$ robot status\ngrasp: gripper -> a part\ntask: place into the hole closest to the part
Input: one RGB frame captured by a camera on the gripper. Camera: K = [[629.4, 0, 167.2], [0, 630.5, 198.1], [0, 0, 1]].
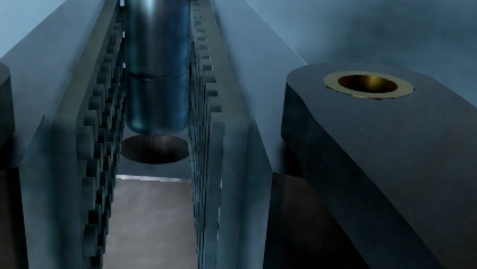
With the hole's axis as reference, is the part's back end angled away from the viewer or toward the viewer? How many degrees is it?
0°
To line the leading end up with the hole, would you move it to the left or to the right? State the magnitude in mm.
left, 0.1 mm
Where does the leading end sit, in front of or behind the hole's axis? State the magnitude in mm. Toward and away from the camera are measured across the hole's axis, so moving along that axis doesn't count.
in front, 3.2 mm
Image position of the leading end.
(156, 124)
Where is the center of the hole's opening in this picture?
(155, 148)
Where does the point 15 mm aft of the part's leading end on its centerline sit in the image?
(157, 40)
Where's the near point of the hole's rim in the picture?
(154, 164)
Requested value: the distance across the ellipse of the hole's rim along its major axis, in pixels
74 px
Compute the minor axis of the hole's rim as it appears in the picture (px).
30 px
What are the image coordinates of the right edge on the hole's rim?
(192, 148)
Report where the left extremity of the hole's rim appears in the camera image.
(117, 147)
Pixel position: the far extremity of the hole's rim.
(155, 133)
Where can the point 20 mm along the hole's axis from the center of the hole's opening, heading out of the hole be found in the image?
(157, 41)
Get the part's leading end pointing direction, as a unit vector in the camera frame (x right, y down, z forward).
[-0.02, 0.87, 0.49]
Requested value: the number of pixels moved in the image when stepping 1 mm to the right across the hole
5.3
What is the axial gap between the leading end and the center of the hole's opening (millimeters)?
6.0 mm
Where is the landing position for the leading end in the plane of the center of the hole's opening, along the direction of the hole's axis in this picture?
(155, 155)
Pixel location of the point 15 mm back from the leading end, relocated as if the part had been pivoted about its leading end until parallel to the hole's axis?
(158, 40)
